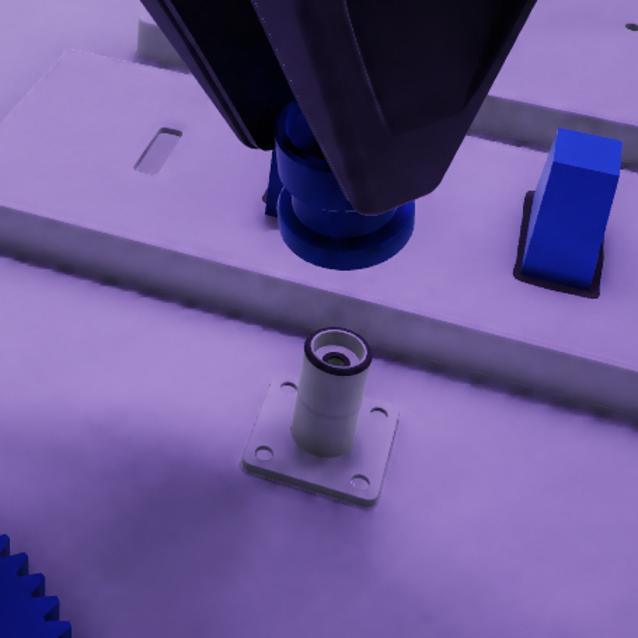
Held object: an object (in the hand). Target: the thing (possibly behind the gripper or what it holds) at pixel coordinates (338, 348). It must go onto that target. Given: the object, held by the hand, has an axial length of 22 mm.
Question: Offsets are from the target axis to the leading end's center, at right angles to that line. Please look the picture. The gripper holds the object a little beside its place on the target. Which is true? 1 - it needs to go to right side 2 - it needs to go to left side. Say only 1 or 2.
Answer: 1
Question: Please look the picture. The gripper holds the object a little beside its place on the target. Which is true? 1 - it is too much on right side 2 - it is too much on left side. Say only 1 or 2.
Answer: 2
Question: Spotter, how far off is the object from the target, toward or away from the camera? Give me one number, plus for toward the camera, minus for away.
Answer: +3.1 mm
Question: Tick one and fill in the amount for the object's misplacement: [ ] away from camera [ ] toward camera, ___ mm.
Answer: Toward camera, 3.1 mm
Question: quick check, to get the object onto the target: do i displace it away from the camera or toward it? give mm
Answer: away from the camera, 3.1 mm
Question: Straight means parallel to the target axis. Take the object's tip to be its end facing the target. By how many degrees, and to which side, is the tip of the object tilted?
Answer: 8.5° to the right
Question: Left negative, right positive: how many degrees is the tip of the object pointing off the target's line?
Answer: 8.5°
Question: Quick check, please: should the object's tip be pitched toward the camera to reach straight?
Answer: Yes
